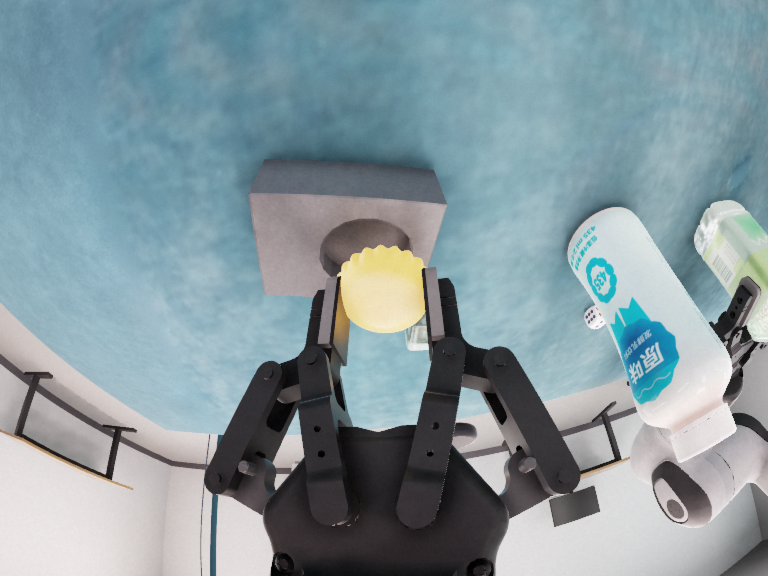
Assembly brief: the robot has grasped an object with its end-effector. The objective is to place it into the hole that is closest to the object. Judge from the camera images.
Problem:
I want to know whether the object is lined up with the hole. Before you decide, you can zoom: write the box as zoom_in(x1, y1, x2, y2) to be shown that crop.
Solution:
zoom_in(270, 130, 520, 380)
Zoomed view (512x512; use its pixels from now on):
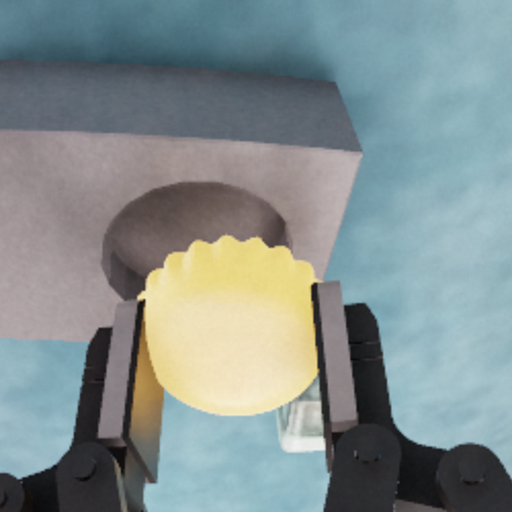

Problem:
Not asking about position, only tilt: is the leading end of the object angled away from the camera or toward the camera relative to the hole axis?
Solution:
Away

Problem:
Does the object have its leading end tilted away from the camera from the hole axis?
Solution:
Yes

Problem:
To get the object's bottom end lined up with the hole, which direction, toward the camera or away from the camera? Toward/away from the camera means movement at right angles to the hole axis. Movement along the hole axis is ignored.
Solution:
Toward

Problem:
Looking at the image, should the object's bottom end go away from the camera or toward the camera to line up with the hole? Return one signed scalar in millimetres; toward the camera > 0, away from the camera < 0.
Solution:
+3.5

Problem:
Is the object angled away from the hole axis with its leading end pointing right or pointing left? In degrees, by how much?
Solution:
6° right
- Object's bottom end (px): (235, 310)
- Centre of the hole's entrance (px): (197, 258)
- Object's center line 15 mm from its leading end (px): (233, 351)
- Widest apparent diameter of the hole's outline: 192 px
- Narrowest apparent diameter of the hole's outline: 141 px
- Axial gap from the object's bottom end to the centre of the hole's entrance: 15.5 mm
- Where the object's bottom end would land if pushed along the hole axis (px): (231, 266)
